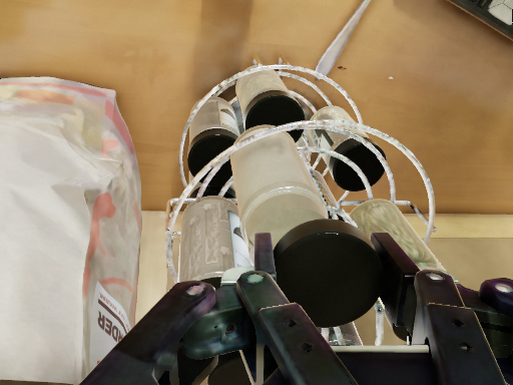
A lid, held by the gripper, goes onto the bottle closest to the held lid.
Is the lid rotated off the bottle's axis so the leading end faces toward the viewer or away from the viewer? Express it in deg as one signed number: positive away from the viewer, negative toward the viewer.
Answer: 13
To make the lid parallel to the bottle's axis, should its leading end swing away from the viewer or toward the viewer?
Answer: Toward
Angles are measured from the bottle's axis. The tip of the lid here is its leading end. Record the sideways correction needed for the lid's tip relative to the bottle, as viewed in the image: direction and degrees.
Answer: Left, 4°
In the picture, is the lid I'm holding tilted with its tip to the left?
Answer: No
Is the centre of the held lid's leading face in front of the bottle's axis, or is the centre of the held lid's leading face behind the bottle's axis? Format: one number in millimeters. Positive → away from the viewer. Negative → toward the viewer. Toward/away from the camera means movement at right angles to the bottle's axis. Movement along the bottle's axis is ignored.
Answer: 4.6
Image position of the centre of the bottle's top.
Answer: (285, 225)
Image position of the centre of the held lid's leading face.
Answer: (322, 266)
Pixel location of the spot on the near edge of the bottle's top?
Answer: (272, 191)
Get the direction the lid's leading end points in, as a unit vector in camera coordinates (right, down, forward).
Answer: [0.01, -0.37, 0.93]
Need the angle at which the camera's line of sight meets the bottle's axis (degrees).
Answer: 39
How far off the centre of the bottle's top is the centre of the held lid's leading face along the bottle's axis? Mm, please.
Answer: 28.1 mm
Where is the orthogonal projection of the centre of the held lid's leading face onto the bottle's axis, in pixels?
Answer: (298, 266)
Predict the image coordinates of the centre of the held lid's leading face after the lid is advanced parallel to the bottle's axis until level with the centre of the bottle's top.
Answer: (306, 226)
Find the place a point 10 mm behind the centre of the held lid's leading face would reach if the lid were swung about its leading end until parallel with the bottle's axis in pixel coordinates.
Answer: (329, 283)
